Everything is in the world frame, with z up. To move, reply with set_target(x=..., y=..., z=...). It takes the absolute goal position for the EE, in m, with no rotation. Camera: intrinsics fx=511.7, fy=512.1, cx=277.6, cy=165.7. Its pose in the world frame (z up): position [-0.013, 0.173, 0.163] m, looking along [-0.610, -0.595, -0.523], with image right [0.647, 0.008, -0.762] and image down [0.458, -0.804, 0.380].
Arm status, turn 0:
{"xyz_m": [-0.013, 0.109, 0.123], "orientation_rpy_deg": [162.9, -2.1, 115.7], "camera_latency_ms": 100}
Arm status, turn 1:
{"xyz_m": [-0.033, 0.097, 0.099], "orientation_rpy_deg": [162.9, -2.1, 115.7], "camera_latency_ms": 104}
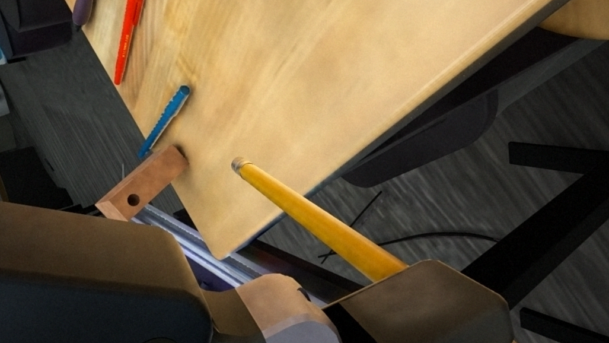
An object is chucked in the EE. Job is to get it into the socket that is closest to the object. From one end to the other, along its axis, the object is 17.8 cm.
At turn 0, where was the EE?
[-0.013, 0.109, 0.123]
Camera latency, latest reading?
104 ms
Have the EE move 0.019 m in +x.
set_target(x=-0.014, y=0.097, z=0.099)
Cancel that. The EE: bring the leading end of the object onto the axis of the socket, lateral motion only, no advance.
set_target(x=-0.030, y=0.093, z=0.099)
